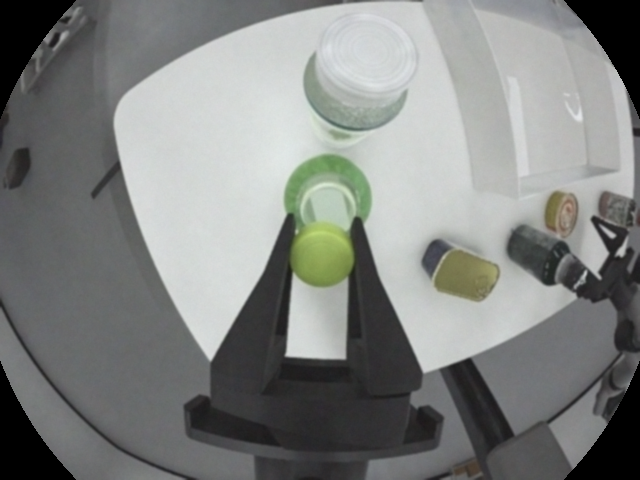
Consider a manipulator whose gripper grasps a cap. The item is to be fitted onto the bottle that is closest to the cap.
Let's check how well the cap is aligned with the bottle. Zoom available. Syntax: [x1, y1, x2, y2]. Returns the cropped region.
[230, 160, 400, 330]
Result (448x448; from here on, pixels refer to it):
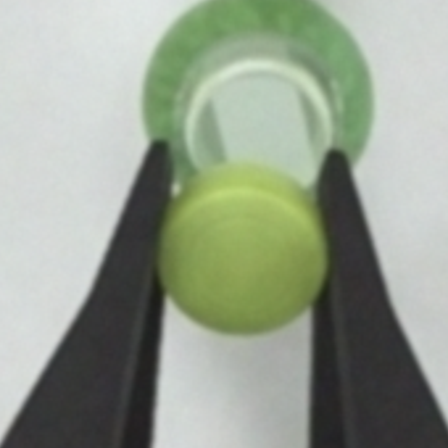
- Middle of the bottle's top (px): [258, 144]
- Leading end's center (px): [243, 238]
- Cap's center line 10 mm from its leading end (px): [241, 261]
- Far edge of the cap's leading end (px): [245, 309]
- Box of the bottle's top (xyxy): [191, 76, 325, 207]
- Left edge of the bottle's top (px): [190, 145]

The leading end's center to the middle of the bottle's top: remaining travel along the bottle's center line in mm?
Can't tell exactly from nearly end-on: roughly 0 to 13 mm. A side view would help.
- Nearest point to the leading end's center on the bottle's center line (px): [259, 153]
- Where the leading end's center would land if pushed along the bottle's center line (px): [243, 225]

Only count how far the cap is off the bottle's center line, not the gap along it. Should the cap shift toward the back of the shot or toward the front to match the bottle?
Toward the front

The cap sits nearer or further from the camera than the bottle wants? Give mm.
Further, 16.3 mm.

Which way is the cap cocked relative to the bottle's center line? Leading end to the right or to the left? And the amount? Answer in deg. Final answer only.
Right, 1°

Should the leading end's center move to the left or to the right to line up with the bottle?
Right

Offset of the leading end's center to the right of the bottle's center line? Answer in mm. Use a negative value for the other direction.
-3.4
